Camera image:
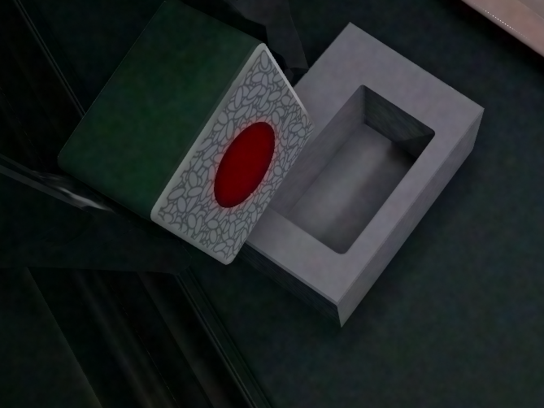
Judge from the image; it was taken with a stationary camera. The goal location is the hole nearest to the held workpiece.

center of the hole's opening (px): (352, 166)
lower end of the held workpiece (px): (238, 176)
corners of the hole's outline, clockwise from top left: (361, 82), (437, 132), (343, 257), (262, 202)
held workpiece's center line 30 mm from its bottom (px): (175, 121)
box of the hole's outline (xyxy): [262, 82, 437, 257]
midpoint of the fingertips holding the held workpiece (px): (237, 168)
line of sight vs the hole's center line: 24°
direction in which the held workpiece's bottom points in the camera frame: [0.12, 0.26, 0.96]
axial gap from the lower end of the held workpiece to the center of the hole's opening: 5.7 mm
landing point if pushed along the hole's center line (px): (242, 186)
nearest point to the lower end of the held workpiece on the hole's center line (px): (351, 156)
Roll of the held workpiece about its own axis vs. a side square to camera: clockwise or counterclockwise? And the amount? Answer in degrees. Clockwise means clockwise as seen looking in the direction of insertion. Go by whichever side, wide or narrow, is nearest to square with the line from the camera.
counterclockwise, 11°
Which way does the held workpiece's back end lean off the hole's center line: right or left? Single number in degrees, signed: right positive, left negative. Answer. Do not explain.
-13
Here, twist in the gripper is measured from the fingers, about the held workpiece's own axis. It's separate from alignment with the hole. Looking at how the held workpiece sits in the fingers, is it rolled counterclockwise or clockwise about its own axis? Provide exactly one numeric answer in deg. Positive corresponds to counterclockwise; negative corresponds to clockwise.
3
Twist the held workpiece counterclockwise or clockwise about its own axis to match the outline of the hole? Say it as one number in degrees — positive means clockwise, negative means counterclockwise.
4
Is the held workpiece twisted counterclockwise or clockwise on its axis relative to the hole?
counterclockwise
